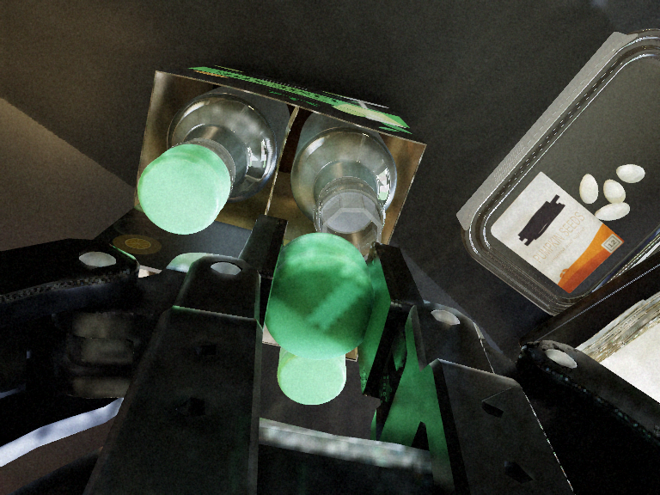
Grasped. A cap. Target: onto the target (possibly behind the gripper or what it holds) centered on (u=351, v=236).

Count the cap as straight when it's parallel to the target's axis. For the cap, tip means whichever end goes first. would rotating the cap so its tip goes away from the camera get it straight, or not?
no
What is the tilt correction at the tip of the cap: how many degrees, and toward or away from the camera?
4° toward the camera
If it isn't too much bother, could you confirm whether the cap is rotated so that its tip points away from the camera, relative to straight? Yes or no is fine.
Yes
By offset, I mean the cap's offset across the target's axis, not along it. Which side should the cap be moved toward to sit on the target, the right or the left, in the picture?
right
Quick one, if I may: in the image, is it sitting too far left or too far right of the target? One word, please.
left
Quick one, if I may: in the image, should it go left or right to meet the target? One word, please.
right
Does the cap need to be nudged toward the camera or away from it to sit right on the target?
Away from it
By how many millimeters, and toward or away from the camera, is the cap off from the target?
2.7 mm toward the camera.
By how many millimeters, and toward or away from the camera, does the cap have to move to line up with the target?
2.7 mm away from the camera.
